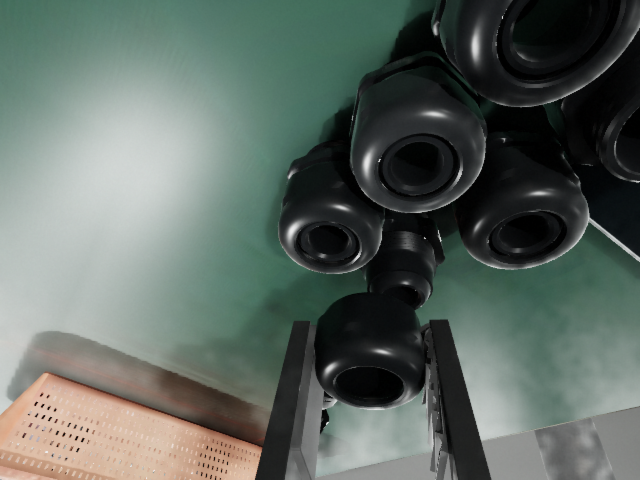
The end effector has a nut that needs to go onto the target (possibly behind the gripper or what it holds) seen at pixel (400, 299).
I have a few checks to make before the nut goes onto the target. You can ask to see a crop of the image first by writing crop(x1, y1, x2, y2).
crop(260, 220, 480, 440)
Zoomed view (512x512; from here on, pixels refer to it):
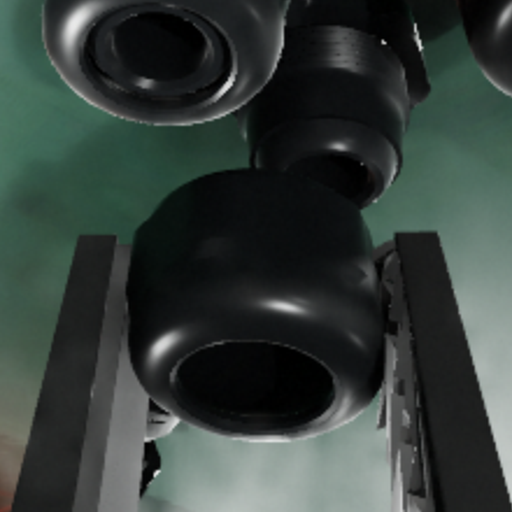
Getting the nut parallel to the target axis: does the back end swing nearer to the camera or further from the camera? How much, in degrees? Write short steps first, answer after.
If it were straight, the nut would be seen about 58° from end-on
It's seen about 50° from end-on
Its back end leans 58 - 50 = 8° nearer to the camera, so its leading end points further from the camera
So: Further, 8°
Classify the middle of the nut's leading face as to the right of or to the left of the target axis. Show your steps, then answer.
Leading end at (256, 246), target at (326, 184)
Gap along the axis ≈ 13.1 mm
Pushed straight on, it lands at (256, 183)
Its miss has a component of 69.3 px to the left
Scale that way ≈ 5.66 px/mm
Offset = 69.3 / 5.66 = 12.2 mm
So: Left
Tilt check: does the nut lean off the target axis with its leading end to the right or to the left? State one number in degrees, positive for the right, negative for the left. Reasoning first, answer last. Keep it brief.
Leading end at (256, 246)
20 mm back along its center line: (254, 350)
If it were straight, that would be at (255, 359)
The difference has a component of 0.6 px to the right
At about 6.64 px/mm, that's 0.6 / 6.64 = 0.1 mm
Its back end leans asin(0.1 / 20) = 0° that way
So: 0
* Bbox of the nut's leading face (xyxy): [144, 166, 371, 314]
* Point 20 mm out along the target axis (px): (332, 285)
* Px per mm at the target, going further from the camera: 3.4
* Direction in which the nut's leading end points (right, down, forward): [0.12, -0.60, 0.79]
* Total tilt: 7°
